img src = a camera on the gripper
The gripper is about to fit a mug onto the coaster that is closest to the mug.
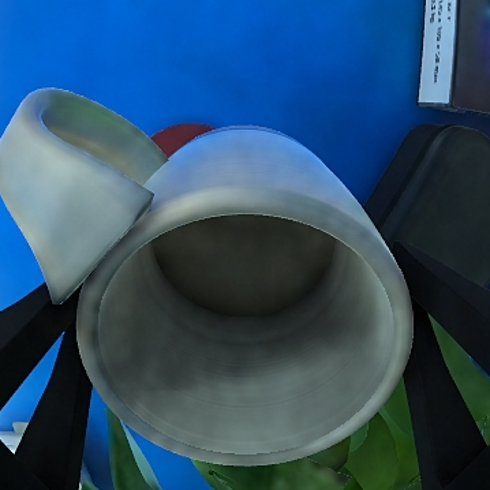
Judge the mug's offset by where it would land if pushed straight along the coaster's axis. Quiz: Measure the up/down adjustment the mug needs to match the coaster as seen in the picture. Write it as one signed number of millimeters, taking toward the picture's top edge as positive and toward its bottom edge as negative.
-9.8 mm

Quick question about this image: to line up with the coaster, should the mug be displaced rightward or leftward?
It should be displaced leftward.

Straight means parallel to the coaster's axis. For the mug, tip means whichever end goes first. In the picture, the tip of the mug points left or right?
right
